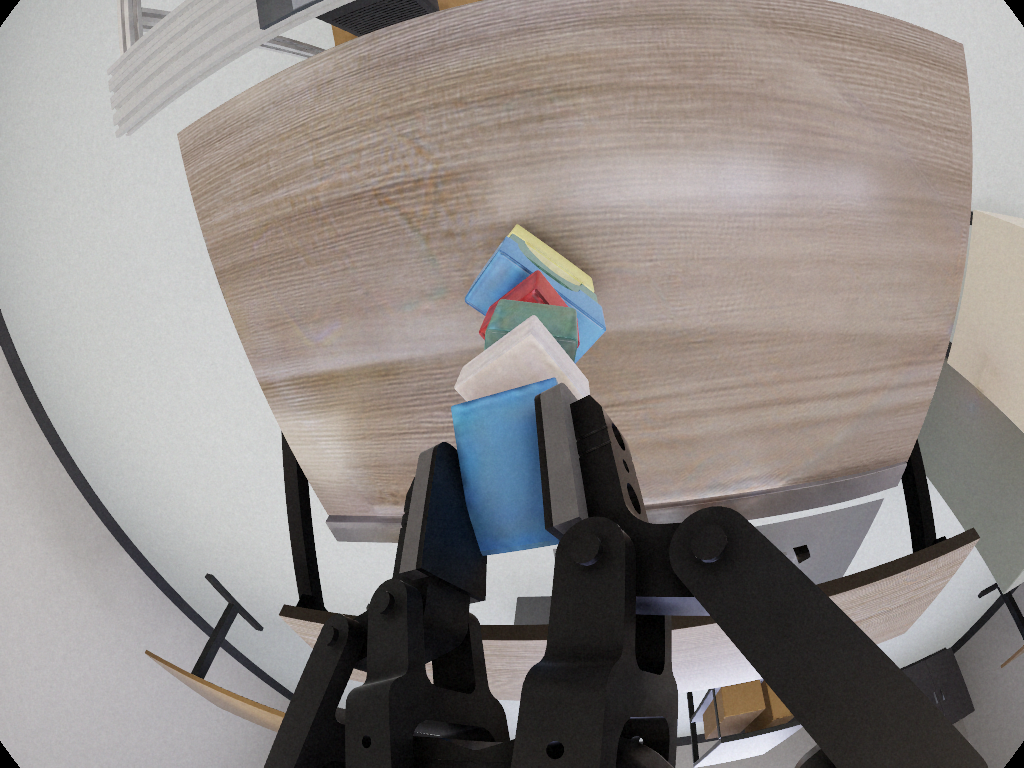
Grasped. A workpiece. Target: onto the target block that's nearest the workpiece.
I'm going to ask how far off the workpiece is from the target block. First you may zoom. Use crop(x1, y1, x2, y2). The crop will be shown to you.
crop(360, 230, 680, 550)
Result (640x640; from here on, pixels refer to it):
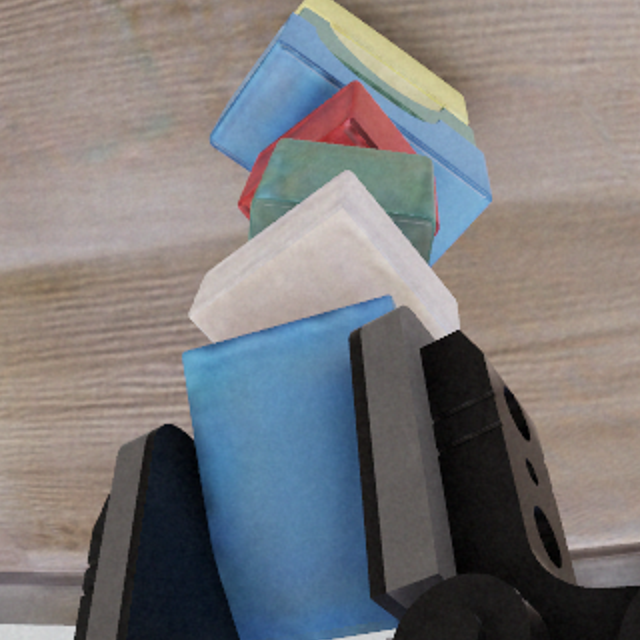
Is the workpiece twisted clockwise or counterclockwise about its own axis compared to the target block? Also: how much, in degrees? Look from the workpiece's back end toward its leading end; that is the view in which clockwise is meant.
19° clockwise
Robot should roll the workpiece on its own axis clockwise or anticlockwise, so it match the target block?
anticlockwise
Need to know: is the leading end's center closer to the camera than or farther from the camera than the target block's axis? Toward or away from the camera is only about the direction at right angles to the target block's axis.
farther
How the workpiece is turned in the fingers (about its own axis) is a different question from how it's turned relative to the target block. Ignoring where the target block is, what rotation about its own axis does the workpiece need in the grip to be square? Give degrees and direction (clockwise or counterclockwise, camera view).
13° counterclockwise
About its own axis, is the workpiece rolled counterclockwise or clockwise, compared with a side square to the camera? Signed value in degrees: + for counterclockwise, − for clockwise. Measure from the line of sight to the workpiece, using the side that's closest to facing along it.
27
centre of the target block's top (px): (323,333)
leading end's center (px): (322,406)
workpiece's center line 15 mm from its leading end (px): (311,479)
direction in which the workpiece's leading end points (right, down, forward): [0.10, -0.51, 0.86]
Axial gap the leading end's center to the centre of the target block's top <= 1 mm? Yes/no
no
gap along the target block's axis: 13 mm
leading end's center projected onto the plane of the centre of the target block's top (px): (329,352)
